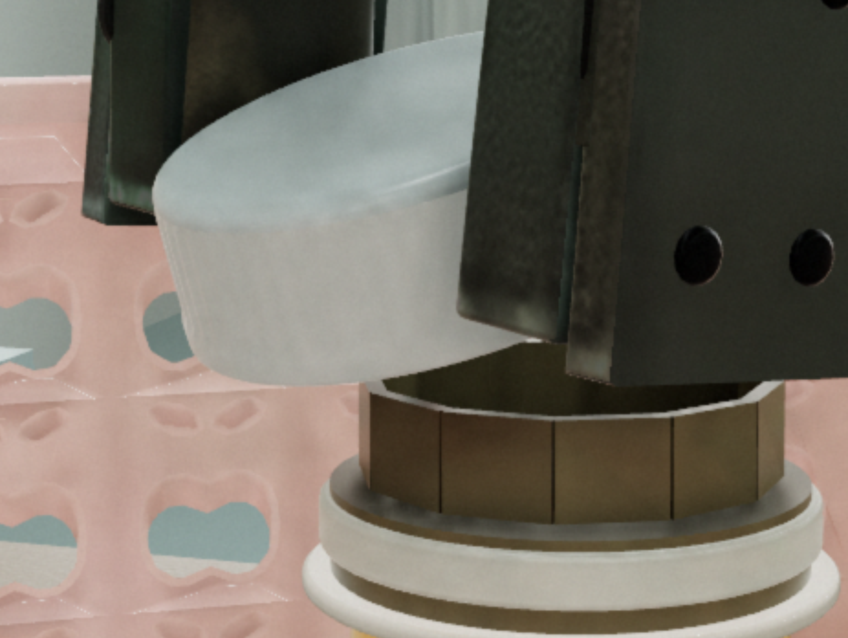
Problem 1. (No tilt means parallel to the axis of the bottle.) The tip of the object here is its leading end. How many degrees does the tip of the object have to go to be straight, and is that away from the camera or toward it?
12°, toward the camera
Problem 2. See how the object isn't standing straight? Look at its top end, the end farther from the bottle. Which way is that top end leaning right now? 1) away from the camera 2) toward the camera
2
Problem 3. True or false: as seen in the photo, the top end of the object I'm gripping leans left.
True
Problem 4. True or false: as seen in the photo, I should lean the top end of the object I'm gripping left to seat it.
False
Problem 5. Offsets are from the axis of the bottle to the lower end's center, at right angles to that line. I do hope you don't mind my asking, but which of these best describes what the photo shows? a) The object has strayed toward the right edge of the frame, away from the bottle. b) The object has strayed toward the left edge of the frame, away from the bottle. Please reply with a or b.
b
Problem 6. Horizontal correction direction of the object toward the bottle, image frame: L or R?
R
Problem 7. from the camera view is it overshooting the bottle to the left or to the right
to the left
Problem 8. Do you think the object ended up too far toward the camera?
Yes
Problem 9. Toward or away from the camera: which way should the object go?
Away from the camera
